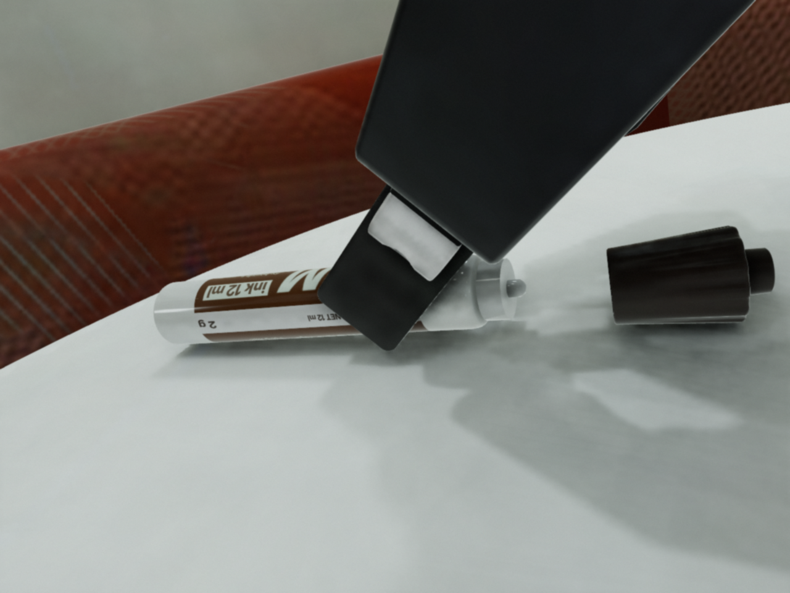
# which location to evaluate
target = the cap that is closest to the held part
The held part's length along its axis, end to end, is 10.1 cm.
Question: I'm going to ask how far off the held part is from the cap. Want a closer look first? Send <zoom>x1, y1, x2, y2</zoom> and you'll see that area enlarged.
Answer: <zoom>410, 130, 650, 370</zoom>
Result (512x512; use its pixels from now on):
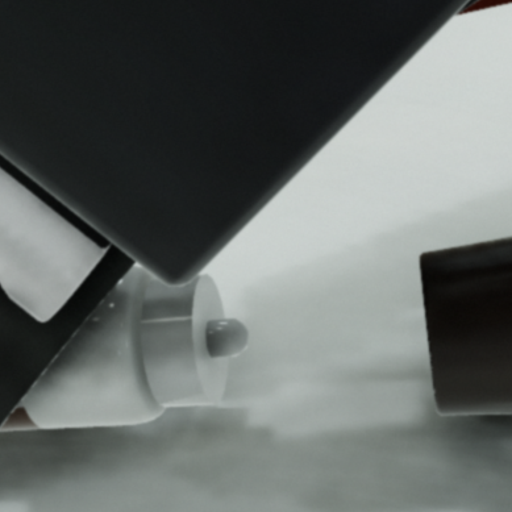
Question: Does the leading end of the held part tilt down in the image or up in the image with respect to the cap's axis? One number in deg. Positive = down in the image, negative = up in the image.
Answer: 2
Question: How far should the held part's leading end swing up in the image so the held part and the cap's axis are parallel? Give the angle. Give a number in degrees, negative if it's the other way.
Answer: 2
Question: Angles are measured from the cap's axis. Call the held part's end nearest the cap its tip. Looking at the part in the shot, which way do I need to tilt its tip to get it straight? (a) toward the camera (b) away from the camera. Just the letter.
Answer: b
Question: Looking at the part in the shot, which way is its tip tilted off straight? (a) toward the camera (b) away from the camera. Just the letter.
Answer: a
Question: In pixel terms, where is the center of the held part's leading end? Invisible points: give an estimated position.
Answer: (248,335)
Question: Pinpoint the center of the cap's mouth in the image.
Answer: (428,334)
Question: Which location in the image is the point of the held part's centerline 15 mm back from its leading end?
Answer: (108,346)
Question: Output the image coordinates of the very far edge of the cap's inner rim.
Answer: (427,334)
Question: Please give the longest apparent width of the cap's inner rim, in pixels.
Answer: 148 px
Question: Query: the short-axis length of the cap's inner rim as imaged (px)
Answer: 2 px
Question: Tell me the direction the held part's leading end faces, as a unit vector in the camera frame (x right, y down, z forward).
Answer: [0.90, -0.07, -0.43]
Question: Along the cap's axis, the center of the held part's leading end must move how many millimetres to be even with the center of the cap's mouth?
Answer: 16.9 mm
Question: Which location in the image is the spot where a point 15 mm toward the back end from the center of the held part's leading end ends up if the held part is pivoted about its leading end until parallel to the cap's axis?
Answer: (104,351)
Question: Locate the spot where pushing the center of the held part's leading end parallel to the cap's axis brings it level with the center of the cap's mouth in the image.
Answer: (426,316)
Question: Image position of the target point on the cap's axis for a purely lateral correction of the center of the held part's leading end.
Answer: (252,352)
